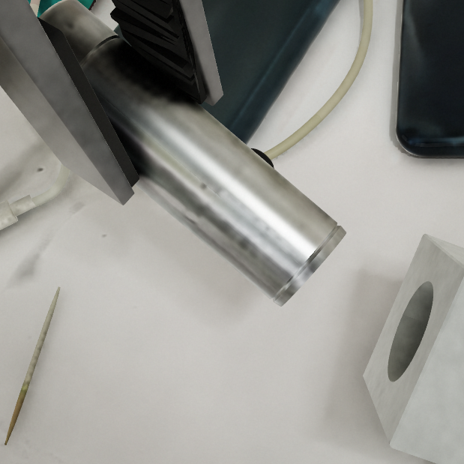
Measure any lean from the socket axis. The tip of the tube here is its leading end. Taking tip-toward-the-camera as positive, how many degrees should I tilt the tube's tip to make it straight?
-5 degrees
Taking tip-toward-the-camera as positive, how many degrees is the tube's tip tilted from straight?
5 degrees
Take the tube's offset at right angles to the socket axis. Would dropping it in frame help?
Yes
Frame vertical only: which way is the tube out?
Toward the top
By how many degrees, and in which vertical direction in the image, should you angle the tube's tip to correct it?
21° up
